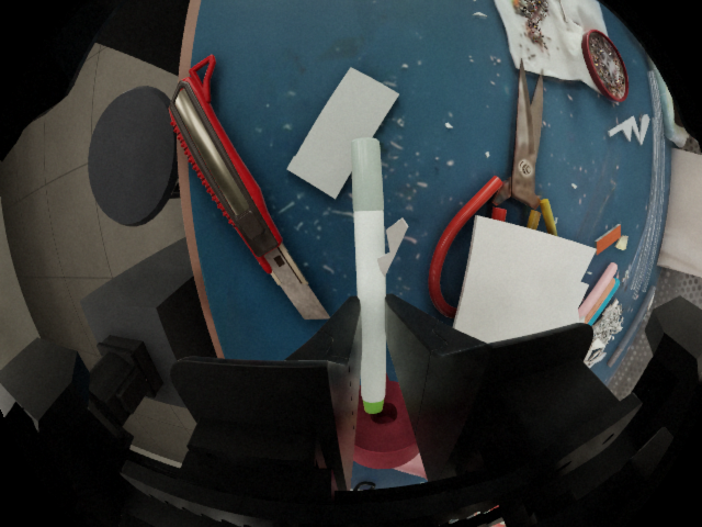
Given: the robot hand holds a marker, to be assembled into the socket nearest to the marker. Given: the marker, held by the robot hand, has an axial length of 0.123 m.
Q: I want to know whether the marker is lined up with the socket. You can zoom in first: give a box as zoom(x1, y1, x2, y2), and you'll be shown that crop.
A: zoom(320, 350, 430, 460)
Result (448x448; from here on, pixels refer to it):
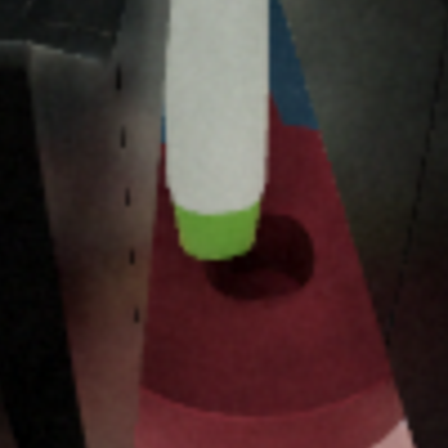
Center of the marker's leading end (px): [216, 238]
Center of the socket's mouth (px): [258, 255]
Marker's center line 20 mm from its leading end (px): [215, 118]
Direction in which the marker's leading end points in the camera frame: [0.05, 0.97, 0.22]
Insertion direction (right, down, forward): [0.06, 0.93, 0.35]
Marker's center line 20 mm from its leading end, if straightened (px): [215, 134]
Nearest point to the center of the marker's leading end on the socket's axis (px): [259, 236]

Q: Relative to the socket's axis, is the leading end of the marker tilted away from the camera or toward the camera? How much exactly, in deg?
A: Toward, 8°

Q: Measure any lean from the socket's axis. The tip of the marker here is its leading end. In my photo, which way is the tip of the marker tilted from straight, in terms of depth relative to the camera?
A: Toward the camera

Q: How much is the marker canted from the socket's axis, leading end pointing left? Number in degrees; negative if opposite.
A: 0
